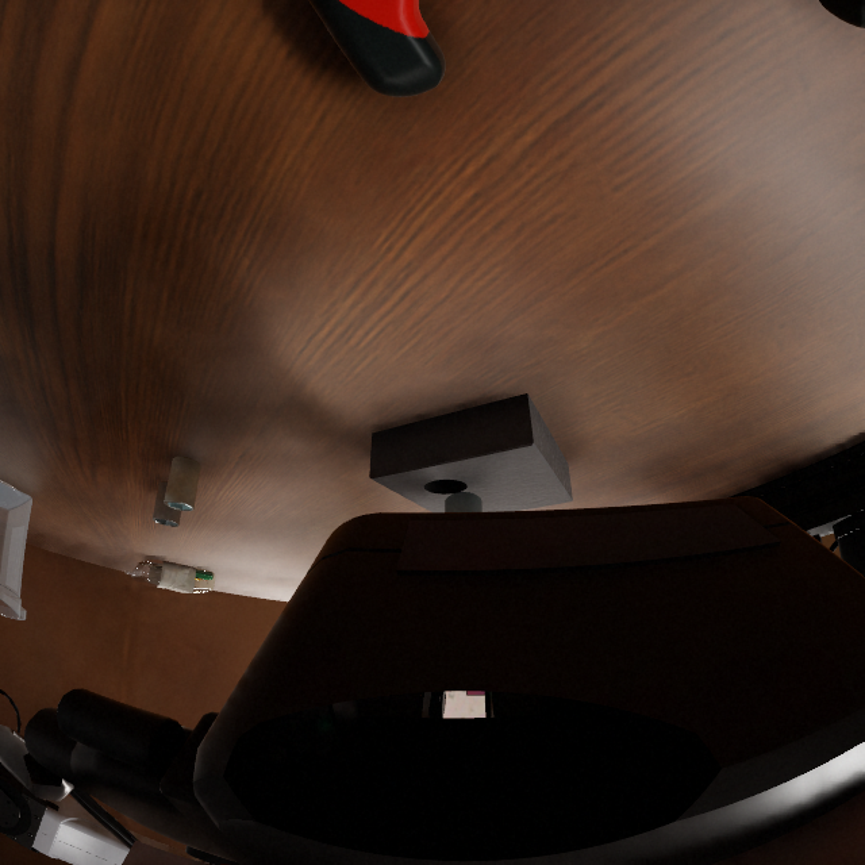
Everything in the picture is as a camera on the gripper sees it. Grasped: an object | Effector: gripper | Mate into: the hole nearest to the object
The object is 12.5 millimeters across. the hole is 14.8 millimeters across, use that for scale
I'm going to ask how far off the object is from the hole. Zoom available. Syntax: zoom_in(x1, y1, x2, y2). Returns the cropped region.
zoom_in(380, 430, 520, 570)
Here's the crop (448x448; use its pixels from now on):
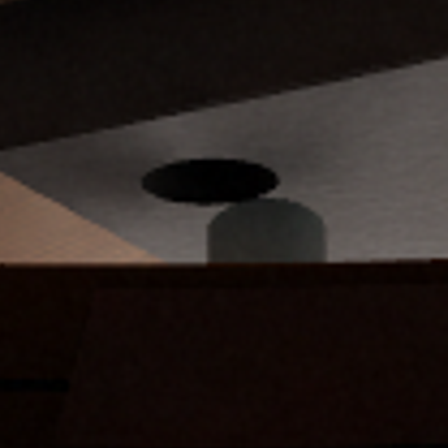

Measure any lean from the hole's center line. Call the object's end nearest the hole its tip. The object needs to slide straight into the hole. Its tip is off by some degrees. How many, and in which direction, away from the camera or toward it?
12 degrees, away from the camera.

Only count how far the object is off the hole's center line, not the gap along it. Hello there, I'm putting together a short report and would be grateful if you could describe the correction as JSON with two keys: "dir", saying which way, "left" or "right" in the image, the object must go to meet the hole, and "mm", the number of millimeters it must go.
{"dir": "left", "mm": 6}

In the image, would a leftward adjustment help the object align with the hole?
Yes

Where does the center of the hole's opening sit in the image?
[210, 182]

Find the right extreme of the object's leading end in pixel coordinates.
[325, 224]

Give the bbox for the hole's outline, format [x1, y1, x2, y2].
[141, 158, 278, 205]

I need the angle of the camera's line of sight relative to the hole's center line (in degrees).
70 deg

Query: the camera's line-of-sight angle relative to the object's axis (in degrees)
60 deg

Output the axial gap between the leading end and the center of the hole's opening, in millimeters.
5 mm

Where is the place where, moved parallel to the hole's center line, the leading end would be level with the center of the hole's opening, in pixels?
[264, 181]
